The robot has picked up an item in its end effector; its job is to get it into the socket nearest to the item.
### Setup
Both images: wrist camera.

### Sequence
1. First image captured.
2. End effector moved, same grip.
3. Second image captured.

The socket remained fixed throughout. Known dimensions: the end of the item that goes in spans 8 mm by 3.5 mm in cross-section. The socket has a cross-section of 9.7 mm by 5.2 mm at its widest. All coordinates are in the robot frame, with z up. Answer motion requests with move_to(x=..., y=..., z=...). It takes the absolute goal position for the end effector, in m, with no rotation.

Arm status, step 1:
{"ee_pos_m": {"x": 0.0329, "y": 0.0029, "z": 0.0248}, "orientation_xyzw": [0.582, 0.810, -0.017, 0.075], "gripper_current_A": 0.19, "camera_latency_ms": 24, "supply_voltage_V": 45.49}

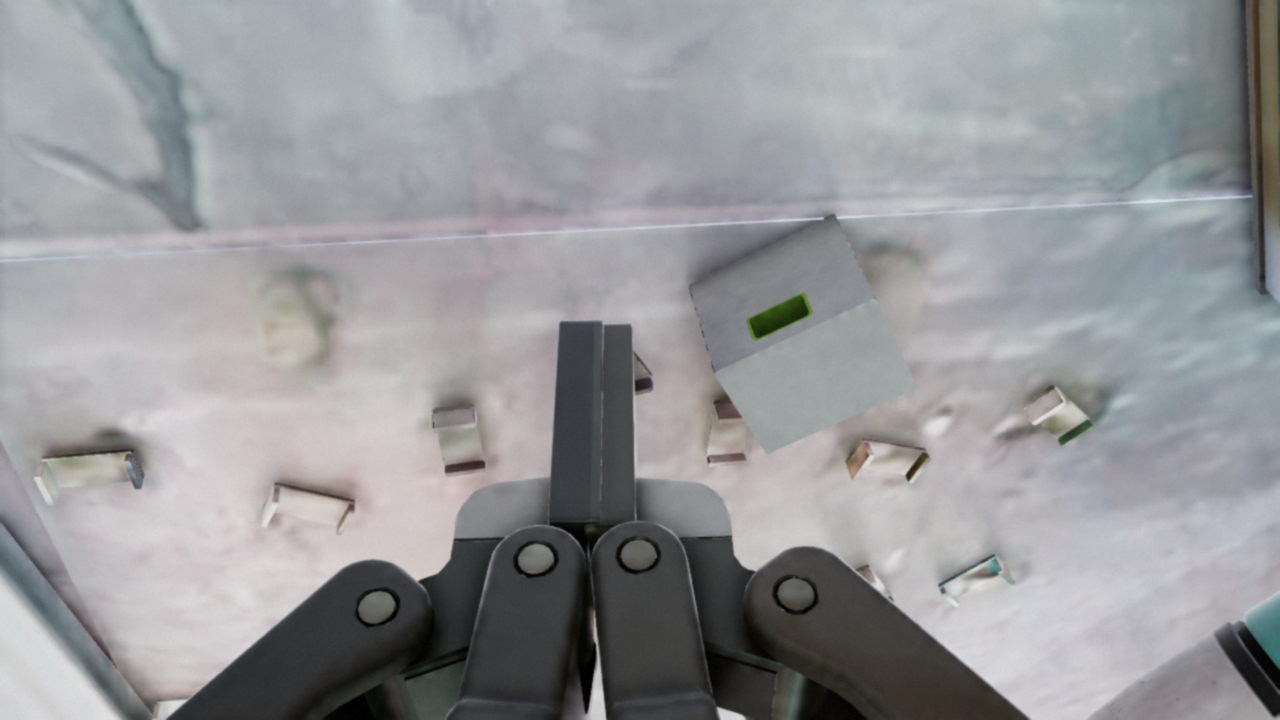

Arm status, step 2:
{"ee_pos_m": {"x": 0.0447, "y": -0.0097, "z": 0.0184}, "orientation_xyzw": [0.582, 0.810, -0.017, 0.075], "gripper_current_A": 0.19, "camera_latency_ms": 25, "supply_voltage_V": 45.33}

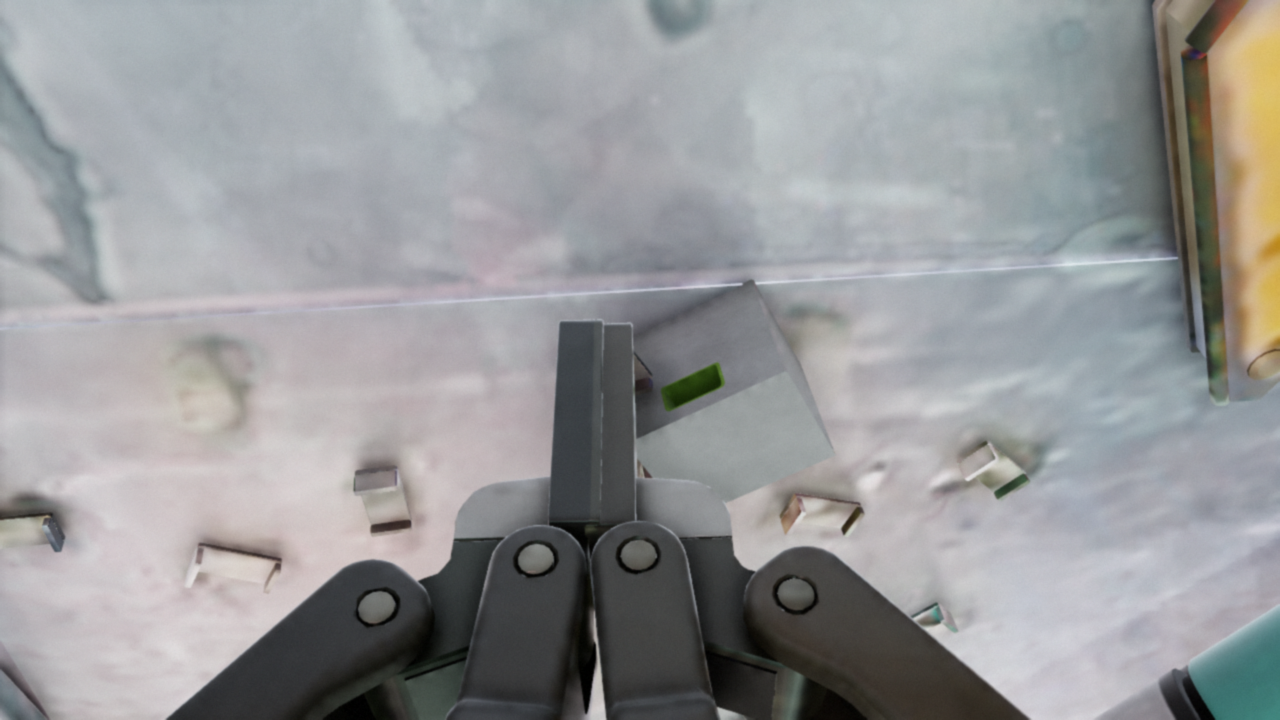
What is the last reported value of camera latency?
25 ms

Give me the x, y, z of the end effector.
{"x": 0.0447, "y": -0.0097, "z": 0.0184}
